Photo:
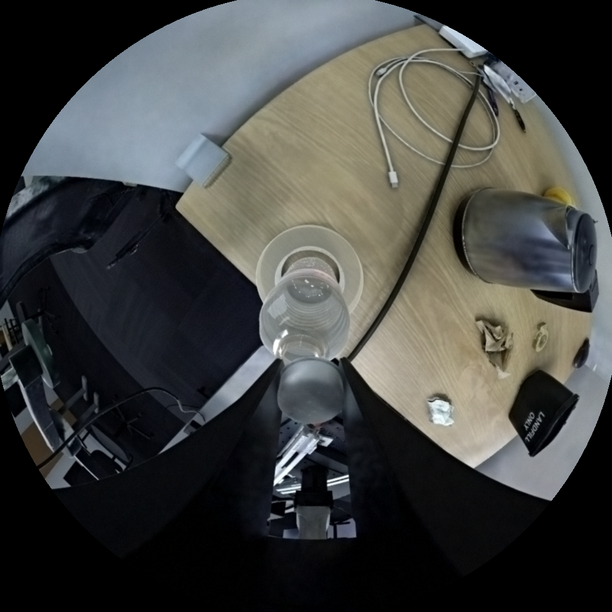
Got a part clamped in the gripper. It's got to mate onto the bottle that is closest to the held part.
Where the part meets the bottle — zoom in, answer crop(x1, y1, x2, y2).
crop(240, 330, 360, 450)
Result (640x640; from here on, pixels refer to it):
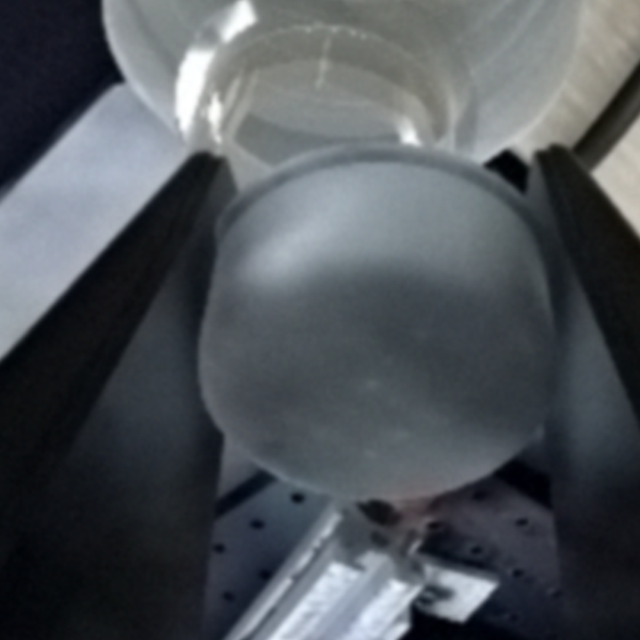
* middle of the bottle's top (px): (317, 181)
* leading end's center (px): (380, 288)
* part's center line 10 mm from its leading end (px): (377, 371)
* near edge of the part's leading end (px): (397, 139)
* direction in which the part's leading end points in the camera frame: [0.04, -0.31, 0.95]
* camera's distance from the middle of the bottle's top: 10.7 cm
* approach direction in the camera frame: [0.05, -0.33, 0.94]
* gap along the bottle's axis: 15 mm
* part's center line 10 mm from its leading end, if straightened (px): (376, 373)
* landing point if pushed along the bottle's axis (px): (385, 185)
